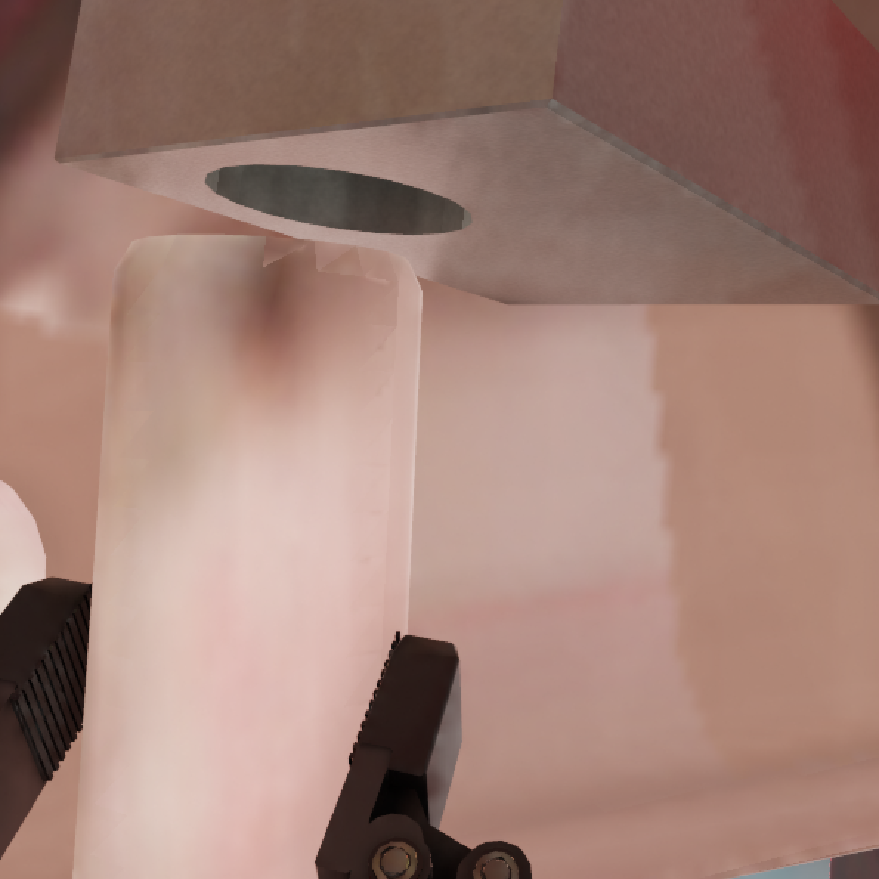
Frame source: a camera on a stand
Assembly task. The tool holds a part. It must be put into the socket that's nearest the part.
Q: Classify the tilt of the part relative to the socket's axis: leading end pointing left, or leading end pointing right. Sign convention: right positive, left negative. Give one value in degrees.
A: -5

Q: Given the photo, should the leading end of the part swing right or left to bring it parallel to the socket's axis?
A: Right

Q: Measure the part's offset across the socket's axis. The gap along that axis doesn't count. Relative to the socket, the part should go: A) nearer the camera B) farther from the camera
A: B

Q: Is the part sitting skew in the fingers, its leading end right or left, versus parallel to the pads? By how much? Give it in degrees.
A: 6° left

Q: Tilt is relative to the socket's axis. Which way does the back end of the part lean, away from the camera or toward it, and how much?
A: Away from the camera, 3 degrees.

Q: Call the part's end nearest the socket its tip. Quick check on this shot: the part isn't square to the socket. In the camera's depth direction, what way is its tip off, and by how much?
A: Toward the camera, 3°

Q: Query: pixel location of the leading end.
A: (274, 254)

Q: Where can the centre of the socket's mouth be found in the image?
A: (341, 203)

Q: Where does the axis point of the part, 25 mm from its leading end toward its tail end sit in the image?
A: (264, 443)

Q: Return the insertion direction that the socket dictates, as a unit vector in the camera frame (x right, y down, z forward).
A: [0.10, -0.98, 0.15]

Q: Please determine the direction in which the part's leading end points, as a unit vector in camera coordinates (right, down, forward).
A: [0.03, -1.00, 0.08]

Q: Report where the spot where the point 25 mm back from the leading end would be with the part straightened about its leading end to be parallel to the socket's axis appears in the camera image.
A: (247, 442)

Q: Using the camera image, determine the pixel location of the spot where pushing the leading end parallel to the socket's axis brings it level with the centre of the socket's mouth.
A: (287, 161)

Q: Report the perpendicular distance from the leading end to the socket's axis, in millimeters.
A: 23
